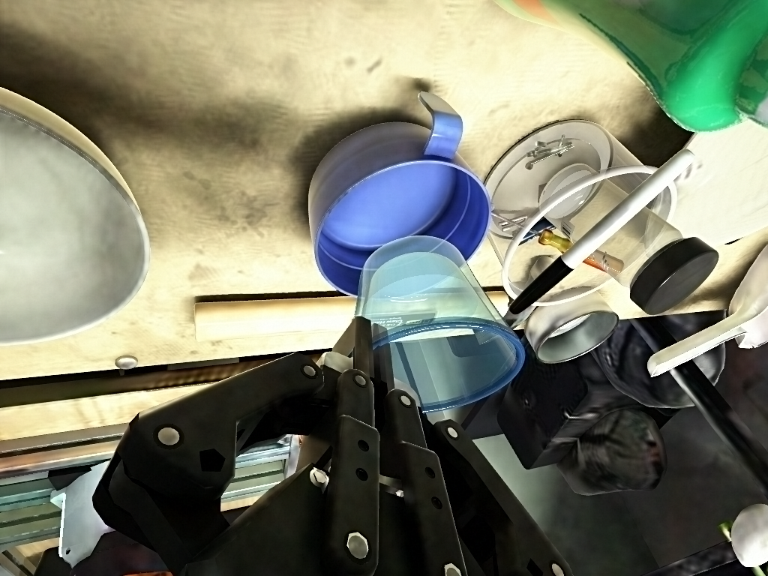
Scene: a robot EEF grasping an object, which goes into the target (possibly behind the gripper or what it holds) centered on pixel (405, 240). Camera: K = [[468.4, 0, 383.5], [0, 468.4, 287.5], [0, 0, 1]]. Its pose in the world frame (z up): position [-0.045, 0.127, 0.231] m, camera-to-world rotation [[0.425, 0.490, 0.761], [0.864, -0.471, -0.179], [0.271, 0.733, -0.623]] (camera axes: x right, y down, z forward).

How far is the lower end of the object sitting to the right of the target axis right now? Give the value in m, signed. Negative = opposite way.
-0.0034

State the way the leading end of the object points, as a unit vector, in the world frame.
[0.03, 0.16, -0.99]

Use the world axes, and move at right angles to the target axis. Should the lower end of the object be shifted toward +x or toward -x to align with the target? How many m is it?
+x, 0.0153 m

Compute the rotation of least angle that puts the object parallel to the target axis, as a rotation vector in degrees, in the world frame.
[-9, 2, 0]

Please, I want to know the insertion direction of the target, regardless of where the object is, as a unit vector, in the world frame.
[0.00, 0.00, -1.00]

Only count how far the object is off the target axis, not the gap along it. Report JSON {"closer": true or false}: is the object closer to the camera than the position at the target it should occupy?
{"closer": true}

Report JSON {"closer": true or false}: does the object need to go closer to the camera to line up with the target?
{"closer": false}

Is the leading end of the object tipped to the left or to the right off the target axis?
right

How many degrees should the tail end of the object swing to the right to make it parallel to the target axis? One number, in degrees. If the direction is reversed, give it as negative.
9
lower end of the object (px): (411, 268)
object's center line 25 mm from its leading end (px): (419, 308)
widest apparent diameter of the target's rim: 179 px
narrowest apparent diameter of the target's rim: 123 px
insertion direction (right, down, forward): [-0.27, -0.73, 0.62]
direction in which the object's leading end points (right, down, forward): [-0.12, -0.79, 0.61]
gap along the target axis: 0.0339 m
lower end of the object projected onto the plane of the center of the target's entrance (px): (392, 225)
